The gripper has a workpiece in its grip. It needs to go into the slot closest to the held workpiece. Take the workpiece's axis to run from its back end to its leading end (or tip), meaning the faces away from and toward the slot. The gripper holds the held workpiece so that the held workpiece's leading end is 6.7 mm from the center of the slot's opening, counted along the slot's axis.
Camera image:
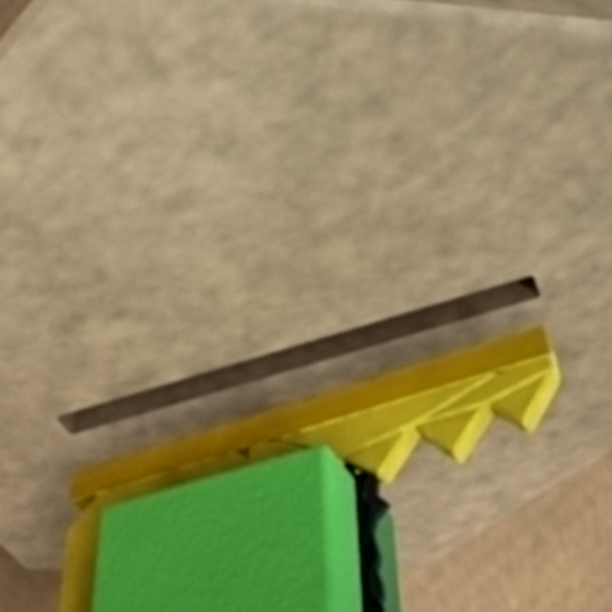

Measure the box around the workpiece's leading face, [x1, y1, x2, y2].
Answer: [70, 322, 553, 485]
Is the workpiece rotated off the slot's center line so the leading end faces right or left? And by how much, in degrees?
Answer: right, 4 deg
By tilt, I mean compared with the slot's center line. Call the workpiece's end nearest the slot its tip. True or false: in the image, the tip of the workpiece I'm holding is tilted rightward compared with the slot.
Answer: True
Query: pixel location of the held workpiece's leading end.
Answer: [298, 409]
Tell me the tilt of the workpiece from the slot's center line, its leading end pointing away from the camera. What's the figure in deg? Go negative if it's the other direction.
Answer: 1
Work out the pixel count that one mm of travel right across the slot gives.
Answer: 10.0
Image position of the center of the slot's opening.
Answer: [291, 358]
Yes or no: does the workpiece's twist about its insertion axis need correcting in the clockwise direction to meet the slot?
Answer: Yes
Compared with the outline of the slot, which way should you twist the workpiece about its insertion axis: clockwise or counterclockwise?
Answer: Twist it clockwise.
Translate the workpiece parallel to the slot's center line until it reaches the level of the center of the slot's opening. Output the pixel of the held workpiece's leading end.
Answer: [292, 355]
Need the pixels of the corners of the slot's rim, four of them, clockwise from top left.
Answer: [54, 417], [533, 274], [540, 297], [70, 435]
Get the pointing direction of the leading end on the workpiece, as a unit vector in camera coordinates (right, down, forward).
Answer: [-0.03, -0.73, 0.69]
